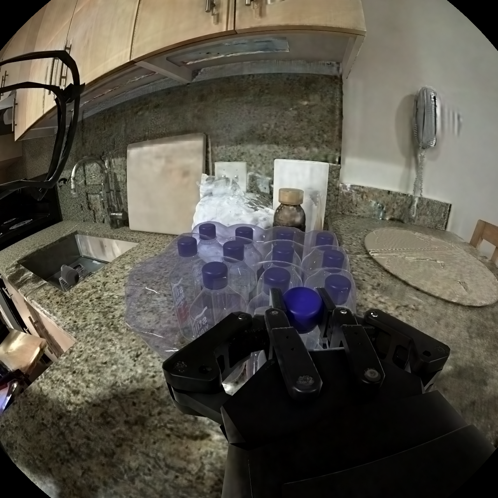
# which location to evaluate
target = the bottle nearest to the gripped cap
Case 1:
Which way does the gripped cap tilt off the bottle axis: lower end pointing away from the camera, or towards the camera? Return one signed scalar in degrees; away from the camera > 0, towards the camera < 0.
9

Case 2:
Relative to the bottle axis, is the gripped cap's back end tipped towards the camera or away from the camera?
Towards

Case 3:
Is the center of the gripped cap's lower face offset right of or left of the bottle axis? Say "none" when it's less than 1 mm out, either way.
Left

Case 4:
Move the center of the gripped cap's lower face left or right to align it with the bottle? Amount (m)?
0.007 m right
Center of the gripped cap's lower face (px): (299, 318)
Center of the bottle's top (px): (306, 325)
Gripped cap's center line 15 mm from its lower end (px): (301, 304)
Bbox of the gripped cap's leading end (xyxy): [279, 303, 318, 334]
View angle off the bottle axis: 47°
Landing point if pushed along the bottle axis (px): (298, 322)
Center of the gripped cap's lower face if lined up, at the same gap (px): (307, 321)
